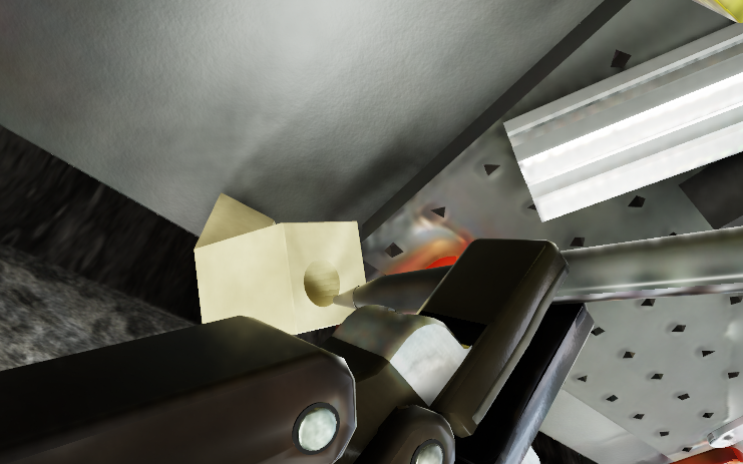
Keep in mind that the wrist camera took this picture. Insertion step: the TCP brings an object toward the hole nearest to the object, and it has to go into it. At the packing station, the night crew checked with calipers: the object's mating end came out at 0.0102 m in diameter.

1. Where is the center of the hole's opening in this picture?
(322, 282)
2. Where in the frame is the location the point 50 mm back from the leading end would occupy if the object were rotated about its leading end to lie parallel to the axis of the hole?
(496, 282)
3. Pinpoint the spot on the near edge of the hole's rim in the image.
(303, 285)
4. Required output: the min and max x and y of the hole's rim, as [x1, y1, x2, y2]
[303, 259, 340, 307]
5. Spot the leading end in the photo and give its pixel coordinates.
(335, 300)
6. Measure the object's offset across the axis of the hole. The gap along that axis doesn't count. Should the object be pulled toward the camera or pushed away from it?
pushed
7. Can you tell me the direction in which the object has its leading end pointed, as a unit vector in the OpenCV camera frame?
[-0.73, 0.17, 0.66]
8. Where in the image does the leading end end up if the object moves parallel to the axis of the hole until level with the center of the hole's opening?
(318, 302)
